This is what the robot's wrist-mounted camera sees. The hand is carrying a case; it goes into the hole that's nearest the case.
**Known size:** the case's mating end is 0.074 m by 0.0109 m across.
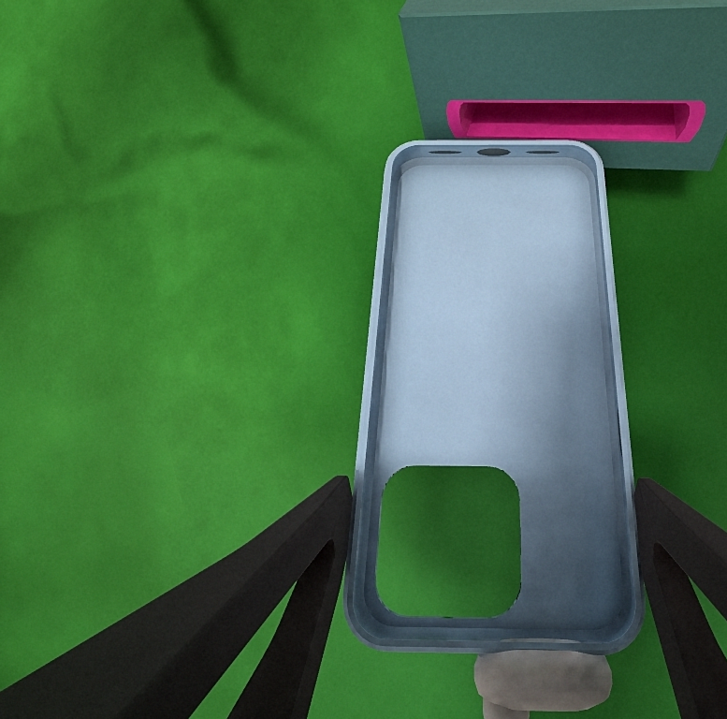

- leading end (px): (493, 148)
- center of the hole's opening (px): (568, 121)
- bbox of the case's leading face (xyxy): [404, 136, 582, 158]
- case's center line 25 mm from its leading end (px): (493, 208)
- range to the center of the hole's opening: 16.4 cm
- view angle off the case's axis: 46 deg
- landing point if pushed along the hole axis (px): (496, 136)
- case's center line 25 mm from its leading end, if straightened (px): (480, 195)
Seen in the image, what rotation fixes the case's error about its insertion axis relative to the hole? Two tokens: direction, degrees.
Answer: anticlockwise 6
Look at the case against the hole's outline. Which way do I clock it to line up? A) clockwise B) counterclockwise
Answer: B
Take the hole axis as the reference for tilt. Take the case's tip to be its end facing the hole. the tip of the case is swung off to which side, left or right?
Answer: left
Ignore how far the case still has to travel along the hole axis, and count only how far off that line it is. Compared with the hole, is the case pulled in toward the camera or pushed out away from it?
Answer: Pushed out
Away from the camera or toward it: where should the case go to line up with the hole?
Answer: Toward it
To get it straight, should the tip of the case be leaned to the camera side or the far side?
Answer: Lean it 11° to the far side.
